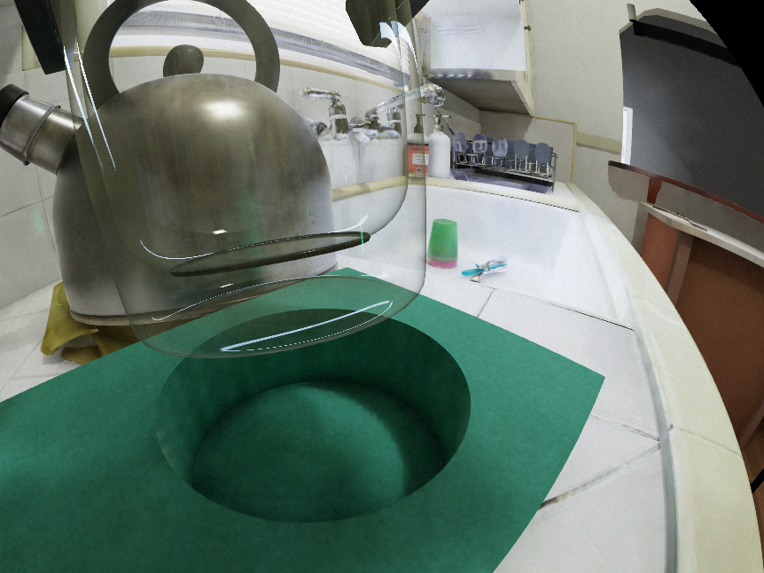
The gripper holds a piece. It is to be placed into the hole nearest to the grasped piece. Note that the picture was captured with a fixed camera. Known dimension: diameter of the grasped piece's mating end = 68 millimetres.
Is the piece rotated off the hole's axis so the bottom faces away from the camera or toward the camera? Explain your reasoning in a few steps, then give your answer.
If it were straight, the piece would be seen about 65° from end-on
It's seen about 76° from end-on
Its tail end leans 76 - 65 = 11° away from the camera, so its bottom points toward the camera
Final answer: Toward
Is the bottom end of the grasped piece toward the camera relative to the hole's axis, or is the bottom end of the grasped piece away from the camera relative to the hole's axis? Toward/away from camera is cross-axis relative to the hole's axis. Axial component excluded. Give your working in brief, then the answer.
Bottom at (279, 304), hole at (310, 379)
Gap along the axis ≈ 15.1 mm
Pushed straight in, it lands at (286, 360)
Its miss has a component of 21.5 px away from the camera
Scale that way ≈ 2.51 px/mm
Offset = 21.5 / 2.51 = 8.6 mm
Final answer: Away
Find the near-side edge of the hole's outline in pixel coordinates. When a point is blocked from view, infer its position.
(332, 520)
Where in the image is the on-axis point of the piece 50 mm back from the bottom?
(243, 84)
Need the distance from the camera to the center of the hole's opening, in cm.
7.8 cm
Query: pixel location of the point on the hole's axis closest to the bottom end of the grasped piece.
(305, 320)
